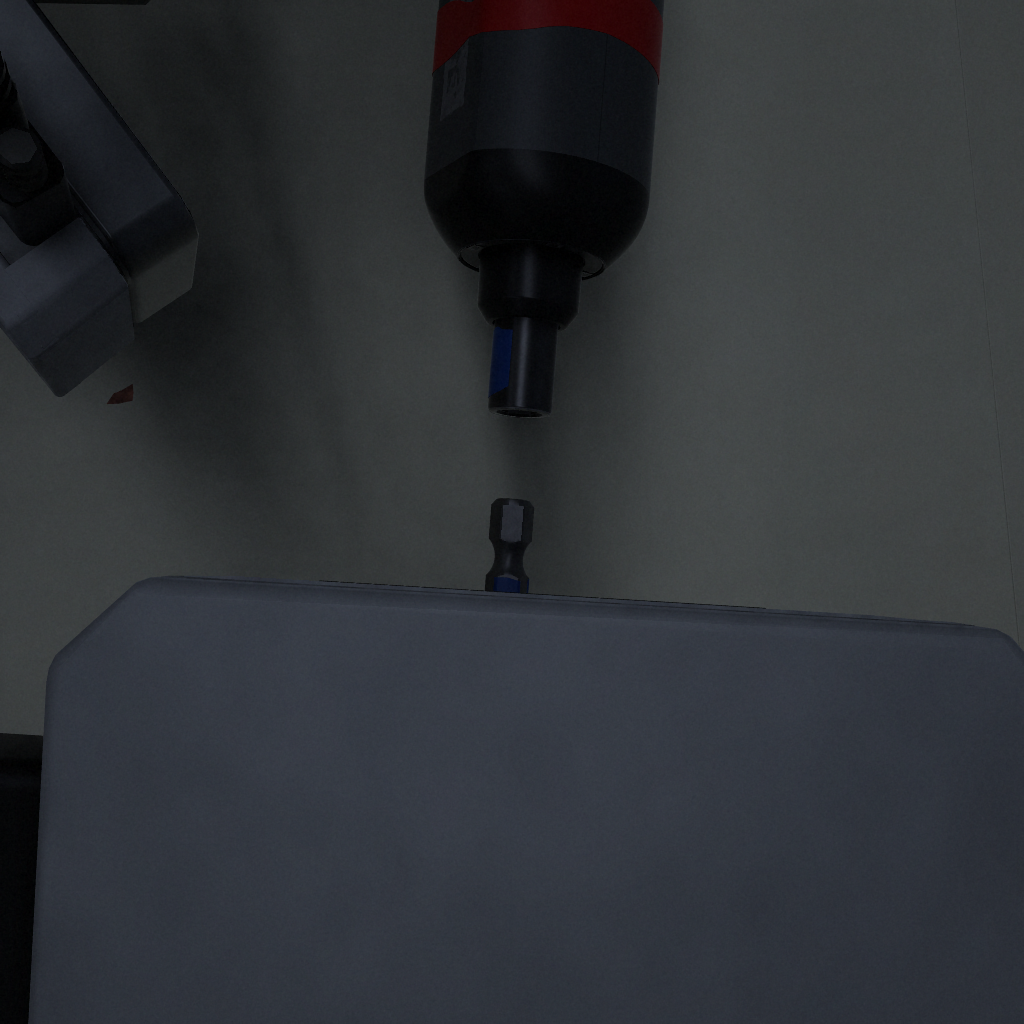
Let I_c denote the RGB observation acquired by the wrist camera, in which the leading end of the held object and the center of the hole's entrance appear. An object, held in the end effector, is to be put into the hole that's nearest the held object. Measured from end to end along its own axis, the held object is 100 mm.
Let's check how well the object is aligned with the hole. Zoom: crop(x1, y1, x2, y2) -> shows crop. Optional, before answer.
crop(430, 380, 660, 610)
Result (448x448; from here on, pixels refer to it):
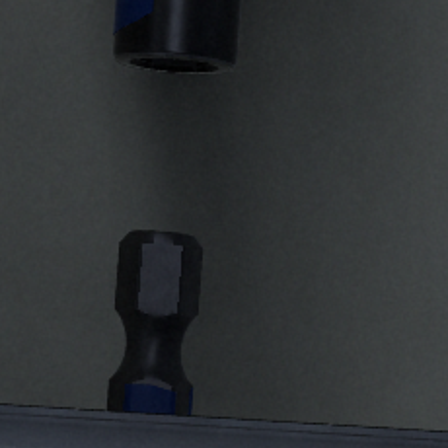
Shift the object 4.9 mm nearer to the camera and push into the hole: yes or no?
Yes. It's already straight, so go ahead.
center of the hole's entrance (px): (174, 65)
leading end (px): (162, 232)
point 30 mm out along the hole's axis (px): (145, 429)
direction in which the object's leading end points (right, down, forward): [0.08, -1.00, 0.03]
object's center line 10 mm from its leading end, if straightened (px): (152, 350)
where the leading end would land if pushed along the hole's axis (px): (175, 73)
